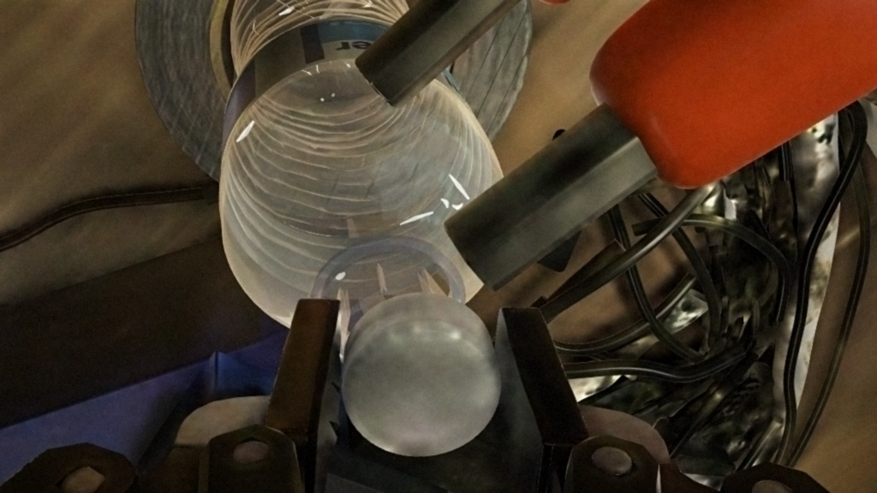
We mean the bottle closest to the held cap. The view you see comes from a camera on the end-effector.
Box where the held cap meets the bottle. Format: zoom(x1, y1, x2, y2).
zoom(270, 203, 560, 493)
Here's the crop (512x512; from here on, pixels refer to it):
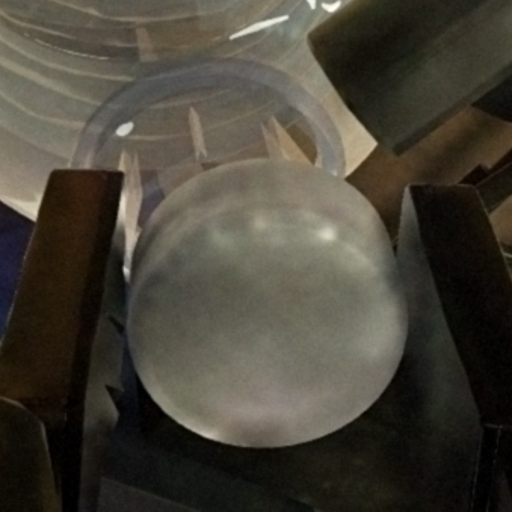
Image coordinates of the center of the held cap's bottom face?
(263, 276)
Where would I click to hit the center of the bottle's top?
(220, 235)
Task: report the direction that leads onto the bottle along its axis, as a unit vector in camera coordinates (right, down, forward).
[-0.17, -0.52, 0.84]
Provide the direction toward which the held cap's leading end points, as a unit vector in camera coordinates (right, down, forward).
[-0.05, -0.44, 0.90]
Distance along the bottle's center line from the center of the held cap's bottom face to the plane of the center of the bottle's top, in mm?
5 mm
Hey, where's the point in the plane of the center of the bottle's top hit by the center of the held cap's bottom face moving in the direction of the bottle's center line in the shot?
(256, 247)
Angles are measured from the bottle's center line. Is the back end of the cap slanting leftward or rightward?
It slants leftward.
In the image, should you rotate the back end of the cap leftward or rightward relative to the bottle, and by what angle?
Rightward, 5.6°
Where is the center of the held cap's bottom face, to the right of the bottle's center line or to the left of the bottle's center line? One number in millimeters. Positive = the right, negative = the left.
3
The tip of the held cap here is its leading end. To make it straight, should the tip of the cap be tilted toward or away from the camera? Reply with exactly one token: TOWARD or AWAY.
TOWARD
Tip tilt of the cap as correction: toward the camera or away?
As correction, the tip should be tilted 7.1° toward the camera.
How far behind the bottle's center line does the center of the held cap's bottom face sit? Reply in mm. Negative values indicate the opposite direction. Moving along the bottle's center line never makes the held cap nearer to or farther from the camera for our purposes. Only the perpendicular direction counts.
2
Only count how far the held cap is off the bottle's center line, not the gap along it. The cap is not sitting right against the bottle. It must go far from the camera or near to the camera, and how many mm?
Near to the camera, by 2 mm.
